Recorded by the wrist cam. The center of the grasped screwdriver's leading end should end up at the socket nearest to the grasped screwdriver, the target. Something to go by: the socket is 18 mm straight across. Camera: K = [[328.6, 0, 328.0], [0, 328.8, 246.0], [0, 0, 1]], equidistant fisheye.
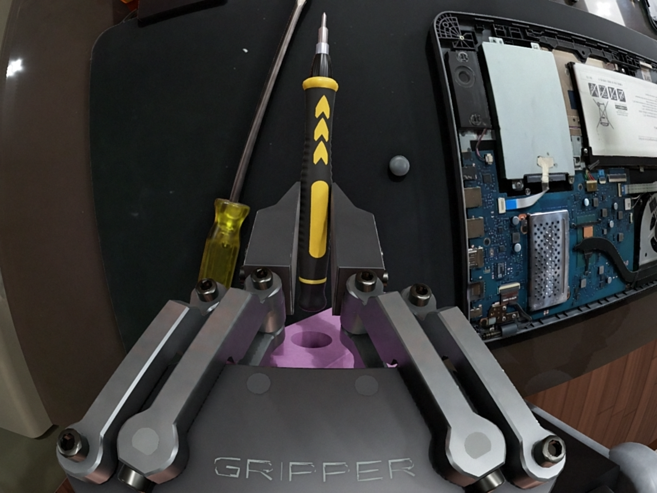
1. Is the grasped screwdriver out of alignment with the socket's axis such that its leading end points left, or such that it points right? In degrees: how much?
1 degree right

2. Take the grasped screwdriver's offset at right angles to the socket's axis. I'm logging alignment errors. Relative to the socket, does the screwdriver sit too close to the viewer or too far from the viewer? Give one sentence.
It sits too far from the viewer.

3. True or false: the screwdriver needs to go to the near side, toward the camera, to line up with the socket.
True

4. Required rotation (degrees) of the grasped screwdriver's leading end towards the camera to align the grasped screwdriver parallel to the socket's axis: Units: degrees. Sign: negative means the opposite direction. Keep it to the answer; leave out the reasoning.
5
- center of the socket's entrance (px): (311, 339)
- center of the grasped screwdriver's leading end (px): (311, 308)
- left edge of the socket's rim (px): (290, 338)
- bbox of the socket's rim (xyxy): [290, 331, 332, 348]
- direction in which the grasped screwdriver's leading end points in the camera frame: [-0.04, 0.98, 0.21]
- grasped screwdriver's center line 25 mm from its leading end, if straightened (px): (314, 253)
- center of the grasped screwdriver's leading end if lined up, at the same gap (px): (312, 315)
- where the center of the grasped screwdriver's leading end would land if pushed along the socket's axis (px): (310, 330)
